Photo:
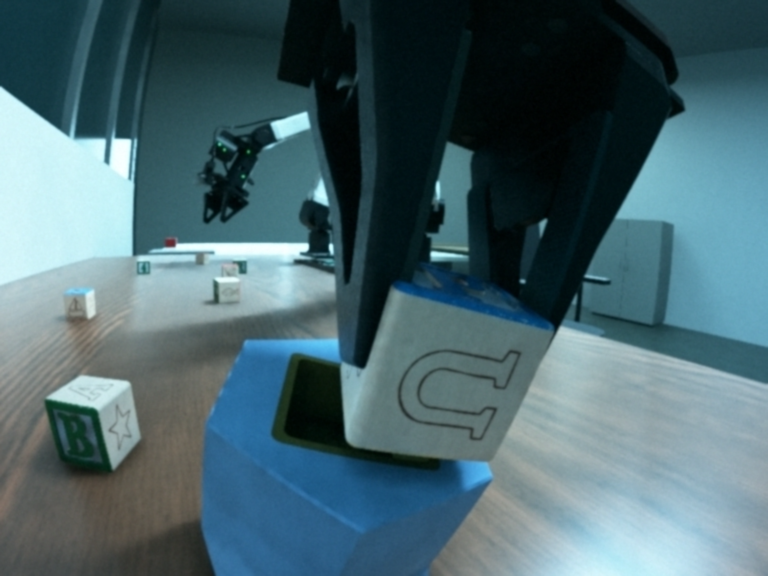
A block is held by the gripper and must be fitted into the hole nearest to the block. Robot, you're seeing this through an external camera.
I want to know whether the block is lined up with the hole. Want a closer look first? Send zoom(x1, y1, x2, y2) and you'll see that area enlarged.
zoom(220, 116, 680, 576)
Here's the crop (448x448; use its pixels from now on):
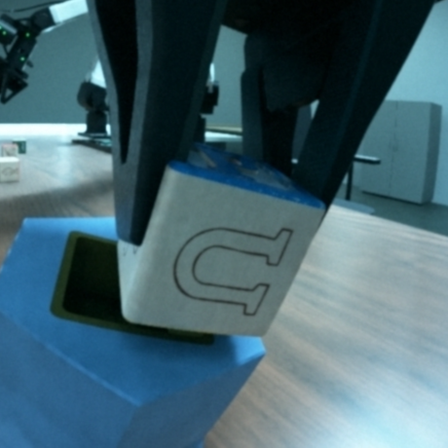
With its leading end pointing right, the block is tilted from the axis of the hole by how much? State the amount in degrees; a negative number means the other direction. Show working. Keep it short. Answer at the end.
Leading end at x=184, y=290
30 mm back along its center line: x=231, y=165
If it were straight, that would be at x=235, y=169
The difference has a component of 4.7 px left
At about 5.05 px/mm, that's 4.7 / 5.05 = 0.9 mm
Its rear end leans asin(0.9 / 30) = 2° that way, so its leading end points right
So: 2
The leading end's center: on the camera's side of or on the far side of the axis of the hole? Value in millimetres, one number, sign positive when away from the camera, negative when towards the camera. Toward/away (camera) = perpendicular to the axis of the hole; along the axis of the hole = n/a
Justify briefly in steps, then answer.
Leading end at x=184, y=290, hole at x=133, y=282
Gap along the axis ≈ 5.8 mm
Pushed straight in, it lands at x=176, y=309
Its miss has a component of 9.5 px towards the camera
Scale that way ≈ 2.44 px/mm
Offset = 9.5 / 2.44 = 3.9 mm
So: -3.9
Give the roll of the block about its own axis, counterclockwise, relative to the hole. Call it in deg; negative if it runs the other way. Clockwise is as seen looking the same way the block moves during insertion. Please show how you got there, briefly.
Across its leading end, its midline runs from x=118, y=278 to x=244, y=299
Matched to the hole, that would run from x=118, y=277 to x=245, y=300
So it's rolled about 2° counterclockwise
So: 2
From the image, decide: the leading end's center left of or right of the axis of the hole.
Right
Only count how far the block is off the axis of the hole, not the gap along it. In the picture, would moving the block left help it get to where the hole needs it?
Yes
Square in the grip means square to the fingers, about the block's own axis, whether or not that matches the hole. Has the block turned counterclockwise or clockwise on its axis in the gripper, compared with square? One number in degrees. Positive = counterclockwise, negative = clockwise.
-5
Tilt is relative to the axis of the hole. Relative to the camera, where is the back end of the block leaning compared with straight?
Away from the camera
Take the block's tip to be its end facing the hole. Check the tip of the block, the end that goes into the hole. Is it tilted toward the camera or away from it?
Toward the camera
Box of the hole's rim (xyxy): [60, 235, 204, 338]
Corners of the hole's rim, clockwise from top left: x=77, y=235, x=185, y=260, x=204, y=338, x=60, y=310
